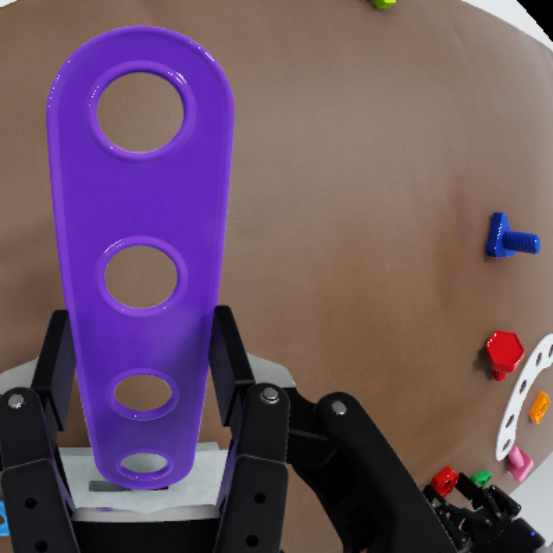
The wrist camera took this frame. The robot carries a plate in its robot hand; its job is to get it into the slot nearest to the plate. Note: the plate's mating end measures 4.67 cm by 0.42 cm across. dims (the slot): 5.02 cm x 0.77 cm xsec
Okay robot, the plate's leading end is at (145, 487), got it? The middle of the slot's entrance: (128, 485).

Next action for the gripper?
Tilt the plate's back end 4 deg towards the camera, pivoting on its leading end. Shift the plate 9.8 mm left and 7.8 mm away from the camera. Then guide it straight in.
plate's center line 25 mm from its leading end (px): (144, 464)
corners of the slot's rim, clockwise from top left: (88, 480), (168, 478), (169, 489), (87, 491)
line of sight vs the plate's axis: 29 deg
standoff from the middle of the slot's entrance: 11.3 mm
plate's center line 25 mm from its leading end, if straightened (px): (143, 467)
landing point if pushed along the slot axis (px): (145, 495)
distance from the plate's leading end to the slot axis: 12.6 mm
